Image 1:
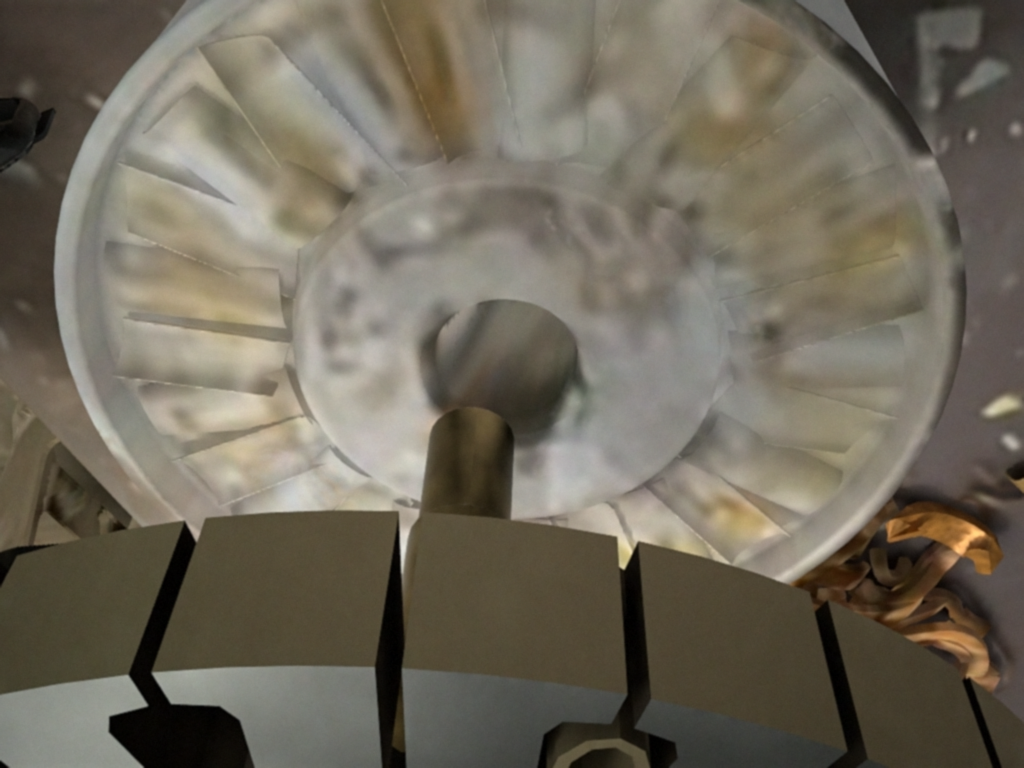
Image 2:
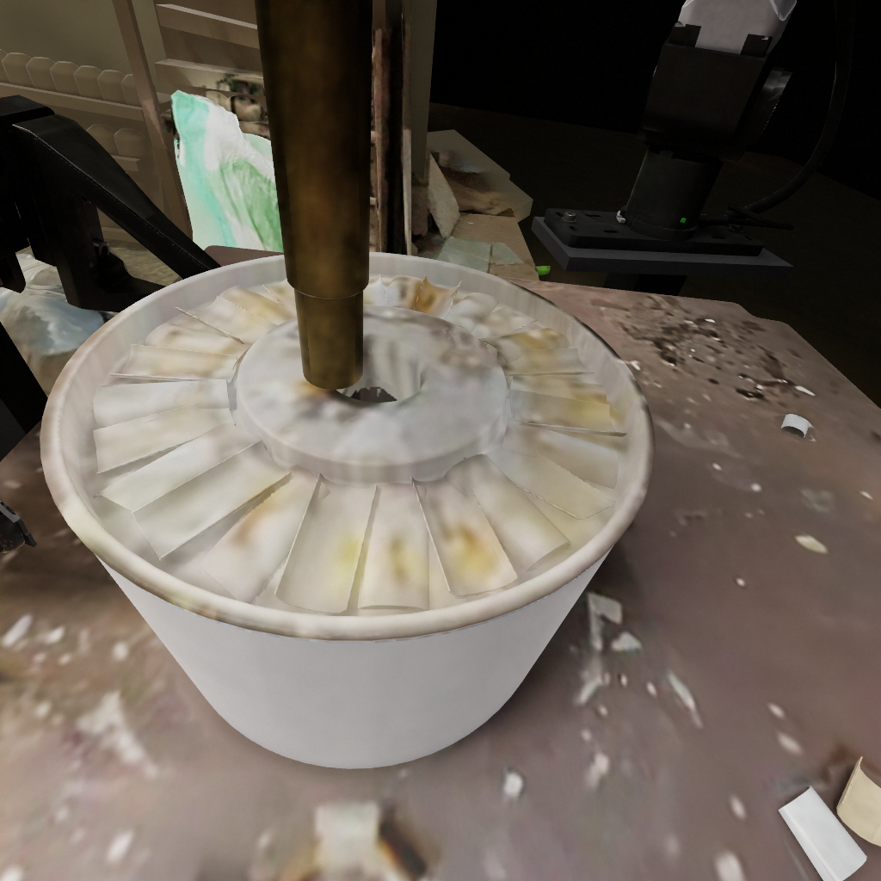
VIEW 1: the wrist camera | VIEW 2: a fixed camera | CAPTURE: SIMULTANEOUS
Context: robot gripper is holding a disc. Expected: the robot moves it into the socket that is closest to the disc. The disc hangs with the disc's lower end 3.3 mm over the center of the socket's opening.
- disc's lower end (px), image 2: (333, 372)
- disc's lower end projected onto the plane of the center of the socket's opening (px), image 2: (334, 384)
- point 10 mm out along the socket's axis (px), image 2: (378, 332)
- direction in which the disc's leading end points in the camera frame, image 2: [-0.12, 0.72, 0.69]
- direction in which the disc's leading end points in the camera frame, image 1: [0.03, -0.62, 0.78]
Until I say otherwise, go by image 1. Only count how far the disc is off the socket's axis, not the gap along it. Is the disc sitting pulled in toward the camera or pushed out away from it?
Pushed out away from the camera, 11.4 mm.
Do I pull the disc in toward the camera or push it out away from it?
Pull it in toward the camera, 11.4 mm.
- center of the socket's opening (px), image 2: (377, 368)
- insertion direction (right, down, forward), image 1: [0.04, -0.62, 0.78]
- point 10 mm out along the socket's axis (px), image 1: (502, 413)
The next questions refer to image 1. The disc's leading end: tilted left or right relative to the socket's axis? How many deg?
1° left
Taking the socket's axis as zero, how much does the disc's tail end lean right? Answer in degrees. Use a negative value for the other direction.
1
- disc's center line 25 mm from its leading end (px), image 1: (461, 559)
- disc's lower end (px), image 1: (472, 438)
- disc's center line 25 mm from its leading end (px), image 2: (327, 263)
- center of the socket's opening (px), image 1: (505, 370)
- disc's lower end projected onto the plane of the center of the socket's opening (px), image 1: (473, 425)
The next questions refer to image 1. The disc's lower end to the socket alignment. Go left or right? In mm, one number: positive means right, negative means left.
4.1
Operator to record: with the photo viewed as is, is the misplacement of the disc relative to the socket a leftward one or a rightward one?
Leftward
